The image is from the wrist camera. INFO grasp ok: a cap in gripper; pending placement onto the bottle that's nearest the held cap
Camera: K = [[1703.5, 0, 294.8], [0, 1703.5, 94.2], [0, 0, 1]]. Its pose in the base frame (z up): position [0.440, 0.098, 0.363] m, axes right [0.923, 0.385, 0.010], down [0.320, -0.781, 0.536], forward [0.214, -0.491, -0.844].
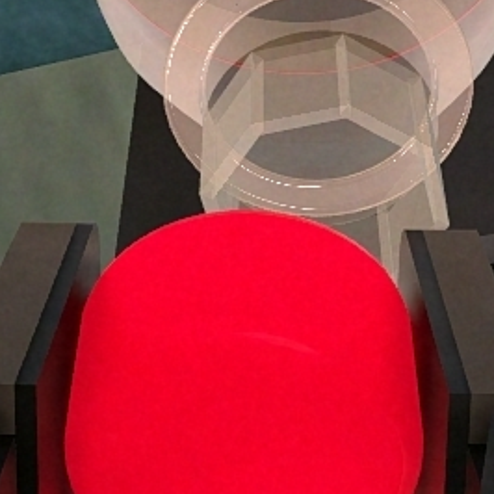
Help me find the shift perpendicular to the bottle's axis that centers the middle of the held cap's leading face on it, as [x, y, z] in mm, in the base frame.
[5.7, 5.5, 0.0]

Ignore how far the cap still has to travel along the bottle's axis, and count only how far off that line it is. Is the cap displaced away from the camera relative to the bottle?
Yes

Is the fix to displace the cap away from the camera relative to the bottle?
No

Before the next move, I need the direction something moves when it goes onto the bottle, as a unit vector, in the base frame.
[0.00, 0.00, -1.00]

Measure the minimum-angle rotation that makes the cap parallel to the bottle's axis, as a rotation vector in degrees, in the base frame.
[-1, -1, 0]

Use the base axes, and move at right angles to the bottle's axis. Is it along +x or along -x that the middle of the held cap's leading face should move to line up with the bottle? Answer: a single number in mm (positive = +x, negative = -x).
5.7

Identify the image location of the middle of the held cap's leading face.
[246, 333]

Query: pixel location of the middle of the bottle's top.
[325, 209]

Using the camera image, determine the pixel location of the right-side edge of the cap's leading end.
[409, 331]

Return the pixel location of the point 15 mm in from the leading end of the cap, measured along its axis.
[244, 455]

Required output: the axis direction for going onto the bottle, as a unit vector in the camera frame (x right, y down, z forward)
[-0.01, -0.54, 0.84]

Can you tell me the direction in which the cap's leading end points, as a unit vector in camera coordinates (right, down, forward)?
[-0.01, -0.55, 0.84]

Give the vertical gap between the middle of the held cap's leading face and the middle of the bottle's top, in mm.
14.6 mm

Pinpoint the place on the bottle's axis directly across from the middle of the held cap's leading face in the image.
[329, 307]

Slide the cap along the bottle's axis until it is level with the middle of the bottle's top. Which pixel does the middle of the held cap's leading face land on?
[248, 234]

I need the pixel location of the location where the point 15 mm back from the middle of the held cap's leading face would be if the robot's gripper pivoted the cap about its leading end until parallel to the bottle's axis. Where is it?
[243, 453]
